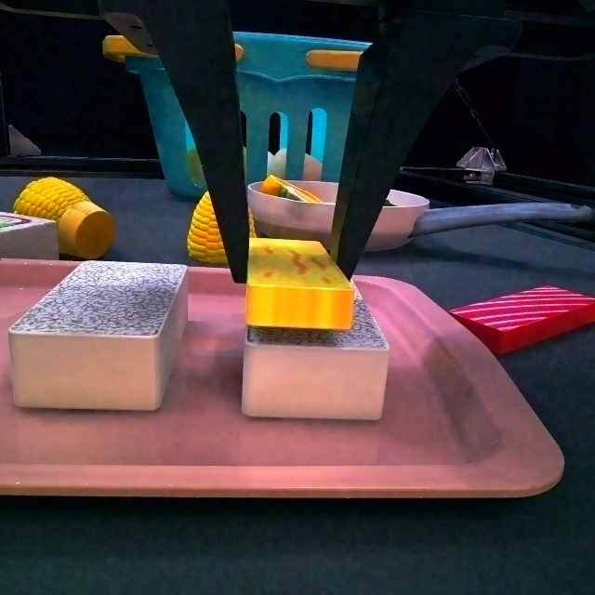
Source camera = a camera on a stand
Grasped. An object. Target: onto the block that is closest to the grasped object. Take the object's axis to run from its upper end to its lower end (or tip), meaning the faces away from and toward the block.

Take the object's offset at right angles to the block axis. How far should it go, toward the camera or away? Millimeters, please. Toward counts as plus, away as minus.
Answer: -3 mm

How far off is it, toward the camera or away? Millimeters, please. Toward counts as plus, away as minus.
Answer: +3 mm

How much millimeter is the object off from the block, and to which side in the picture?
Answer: 6 mm to the left

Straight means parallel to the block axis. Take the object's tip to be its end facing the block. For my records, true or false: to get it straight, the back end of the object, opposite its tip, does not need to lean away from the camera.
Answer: True

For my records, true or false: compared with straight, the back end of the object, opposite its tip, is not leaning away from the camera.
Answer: False

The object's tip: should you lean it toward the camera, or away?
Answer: away
